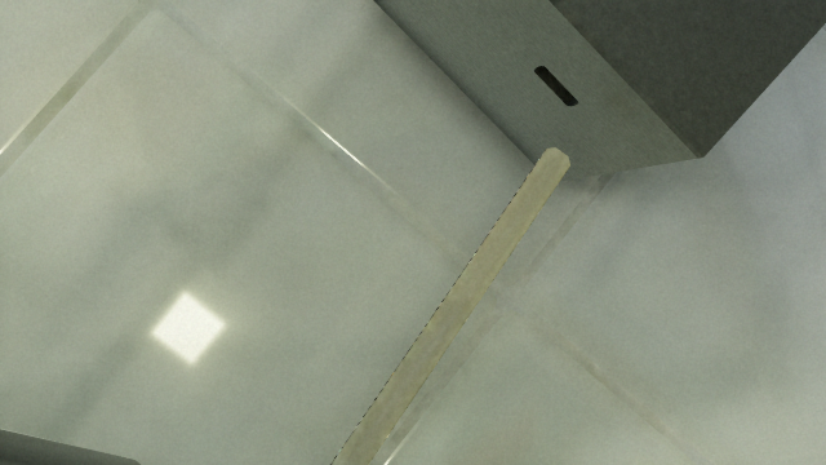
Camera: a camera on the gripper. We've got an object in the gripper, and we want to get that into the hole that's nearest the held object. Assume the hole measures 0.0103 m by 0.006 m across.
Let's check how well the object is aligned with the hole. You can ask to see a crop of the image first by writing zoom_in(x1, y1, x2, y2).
zoom_in(420, 0, 690, 270)
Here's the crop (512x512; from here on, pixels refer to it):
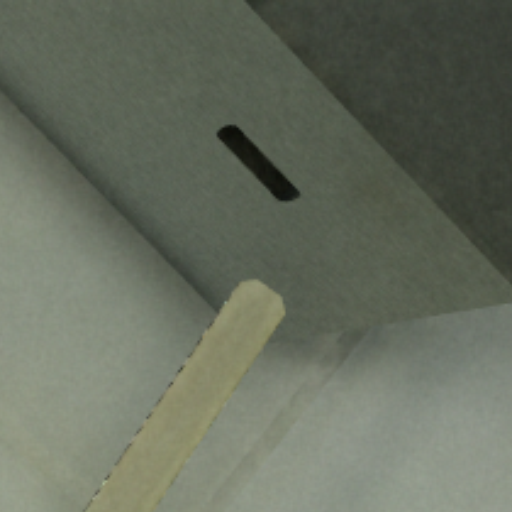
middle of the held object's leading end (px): (268, 289)
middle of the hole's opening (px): (257, 164)
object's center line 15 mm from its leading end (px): (185, 411)
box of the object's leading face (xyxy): [243, 272, 292, 307]
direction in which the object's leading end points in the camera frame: [0.57, -0.81, 0.14]
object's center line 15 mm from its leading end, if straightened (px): (167, 397)
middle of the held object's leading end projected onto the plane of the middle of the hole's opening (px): (328, 225)
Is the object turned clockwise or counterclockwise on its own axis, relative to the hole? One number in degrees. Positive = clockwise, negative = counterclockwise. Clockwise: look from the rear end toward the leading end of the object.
-8
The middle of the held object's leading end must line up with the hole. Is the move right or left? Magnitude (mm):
9 mm left
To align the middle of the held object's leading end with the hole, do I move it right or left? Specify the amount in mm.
9 mm left
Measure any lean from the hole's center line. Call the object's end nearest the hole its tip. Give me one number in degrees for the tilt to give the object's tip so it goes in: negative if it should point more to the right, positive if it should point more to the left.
-8°
